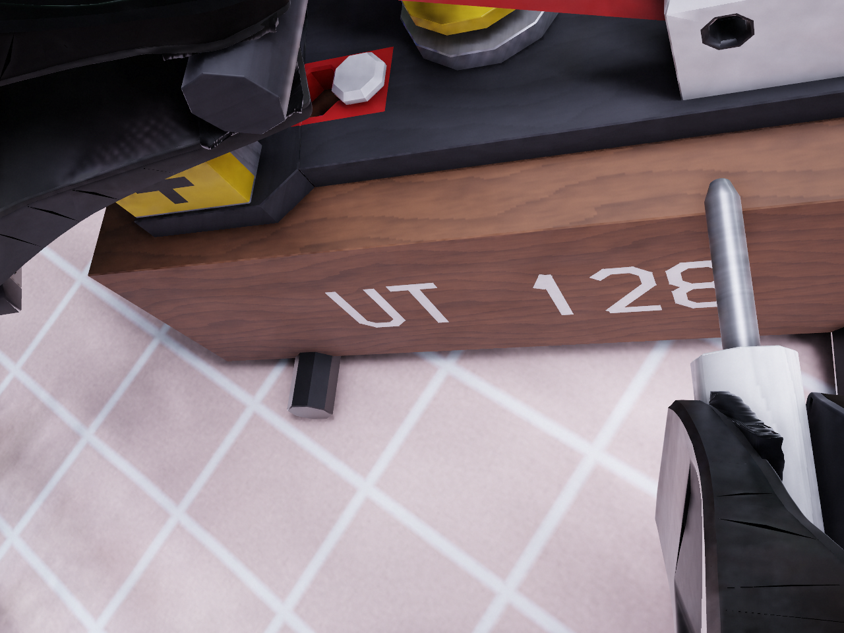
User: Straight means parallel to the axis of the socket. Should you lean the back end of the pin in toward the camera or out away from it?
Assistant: toward

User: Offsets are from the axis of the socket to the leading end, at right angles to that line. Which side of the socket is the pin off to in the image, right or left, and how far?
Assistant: Left, 2.0 mm

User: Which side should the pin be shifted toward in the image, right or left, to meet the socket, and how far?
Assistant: Right, 2.0 mm

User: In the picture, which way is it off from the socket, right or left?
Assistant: left

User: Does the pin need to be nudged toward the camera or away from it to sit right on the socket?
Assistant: Away from it

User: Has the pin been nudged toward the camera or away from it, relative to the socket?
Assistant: Toward it

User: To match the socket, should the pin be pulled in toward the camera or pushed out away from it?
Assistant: Pushed out

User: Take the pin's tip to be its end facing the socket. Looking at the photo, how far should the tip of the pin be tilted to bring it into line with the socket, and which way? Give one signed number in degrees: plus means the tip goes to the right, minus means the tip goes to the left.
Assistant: 5°

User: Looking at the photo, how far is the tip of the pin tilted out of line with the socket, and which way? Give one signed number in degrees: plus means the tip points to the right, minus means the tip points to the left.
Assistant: -5°

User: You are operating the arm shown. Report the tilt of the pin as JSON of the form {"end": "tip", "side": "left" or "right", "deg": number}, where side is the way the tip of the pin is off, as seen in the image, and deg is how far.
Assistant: {"end": "tip", "side": "left", "deg": 5}
